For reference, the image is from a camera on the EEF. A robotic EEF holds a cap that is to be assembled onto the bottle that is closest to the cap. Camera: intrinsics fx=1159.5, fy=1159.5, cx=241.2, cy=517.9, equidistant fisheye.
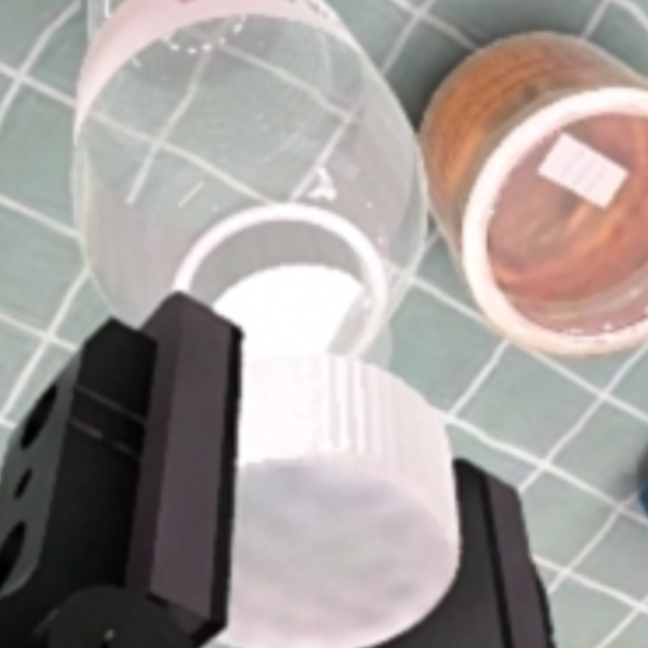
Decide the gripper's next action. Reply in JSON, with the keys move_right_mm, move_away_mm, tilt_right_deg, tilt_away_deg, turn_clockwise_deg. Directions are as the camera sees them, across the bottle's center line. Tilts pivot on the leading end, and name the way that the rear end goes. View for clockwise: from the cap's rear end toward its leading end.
{"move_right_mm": 2.5, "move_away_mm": 8.3, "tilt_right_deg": 9, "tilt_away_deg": -7, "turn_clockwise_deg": 0}
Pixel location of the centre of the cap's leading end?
(300, 466)
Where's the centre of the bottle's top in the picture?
(294, 353)
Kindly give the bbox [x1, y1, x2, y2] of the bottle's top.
[194, 264, 392, 436]
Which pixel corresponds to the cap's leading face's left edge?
(157, 486)
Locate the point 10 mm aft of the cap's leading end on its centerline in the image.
(301, 539)
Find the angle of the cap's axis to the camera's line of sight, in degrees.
45°
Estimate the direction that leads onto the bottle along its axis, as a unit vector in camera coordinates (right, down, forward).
[-0.10, -0.62, 0.78]
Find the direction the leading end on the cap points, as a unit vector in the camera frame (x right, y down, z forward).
[0.03, -0.74, 0.68]
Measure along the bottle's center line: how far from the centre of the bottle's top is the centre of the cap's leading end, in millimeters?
35 mm
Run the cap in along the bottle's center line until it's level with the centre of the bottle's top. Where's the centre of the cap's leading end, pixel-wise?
(260, 305)
